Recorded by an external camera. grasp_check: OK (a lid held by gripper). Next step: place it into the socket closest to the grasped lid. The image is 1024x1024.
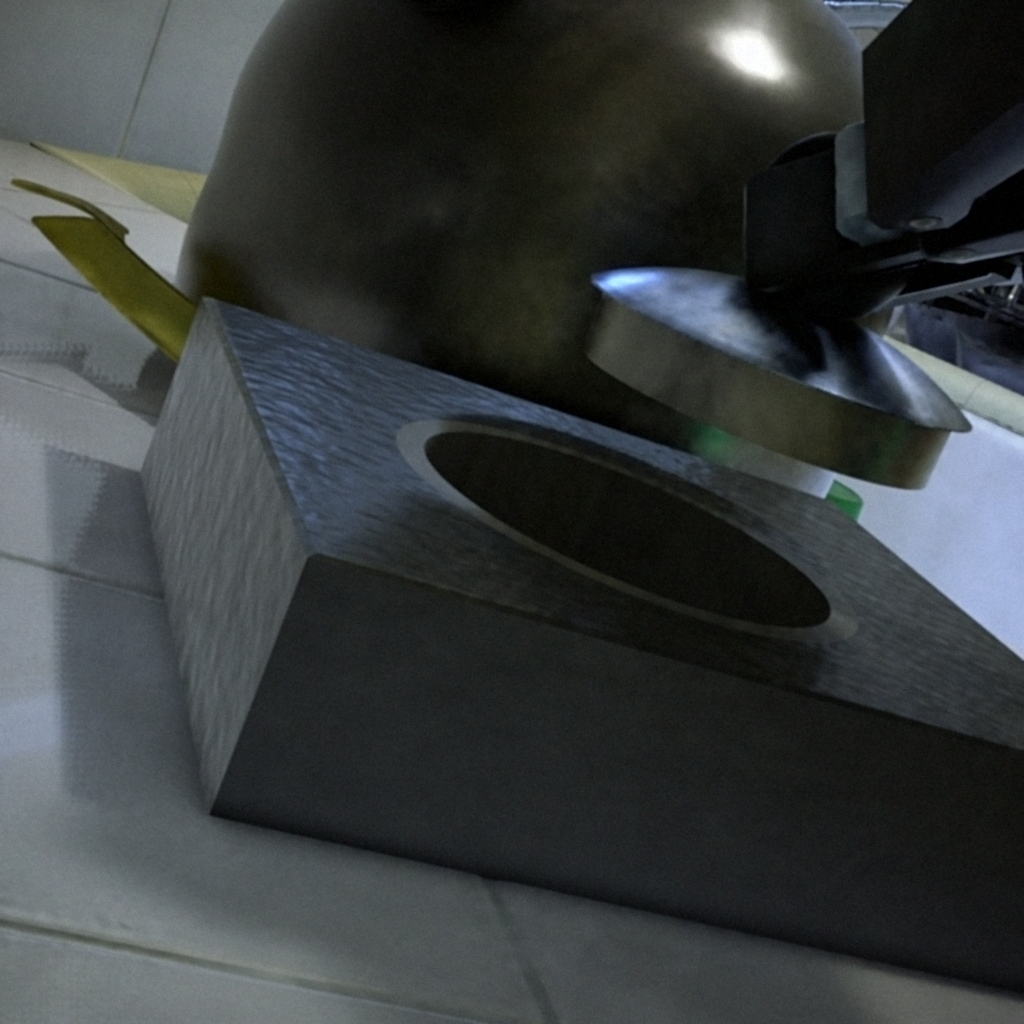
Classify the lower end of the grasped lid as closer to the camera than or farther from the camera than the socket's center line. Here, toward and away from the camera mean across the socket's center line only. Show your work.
Leading end at (753, 413), socket at (628, 523)
Gap along the axis ≈ 22.1 mm
Pushed straight in, it lands at (706, 520)
Its miss has a component of 33.5 px farther from the camera
Scale that way ≈ 1.2 px/mm
Offset = 33.5 / 1.2 = 27.9 mm
Final answer: Farther
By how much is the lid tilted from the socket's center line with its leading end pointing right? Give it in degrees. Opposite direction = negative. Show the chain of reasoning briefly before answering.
Leading end at (753, 413)
20 mm back along its center line: (795, 312)
If it were straight, that would be at (797, 313)
The difference has a component of 1.9 px left
At about 5.52 px/mm, that's 1.9 / 5.52 = 0.3 mm
Its top leans asin(0.3 / 20) = 1° that way, so its leading end points right
Final answer: 1
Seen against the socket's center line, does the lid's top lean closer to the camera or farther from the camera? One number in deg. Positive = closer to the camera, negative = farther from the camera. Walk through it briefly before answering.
Leading end at (753, 413)
20 mm back along its center line: (795, 312)
If it were straight, that would be at (797, 313)
The difference has a component of 0.1 px farther from the camera
At about 0.48 px/mm, that's 0.1 / 0.48 = 0.2 mm
Its top leans asin(0.2 / 20) = 1° that way, so its leading end points closer to the camera
Final answer: -1
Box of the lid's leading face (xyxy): [582, 343, 926, 490]
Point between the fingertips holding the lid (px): (794, 249)
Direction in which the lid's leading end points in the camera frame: [-0.35, 0.91, 0.23]
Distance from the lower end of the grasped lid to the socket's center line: 30.7 mm
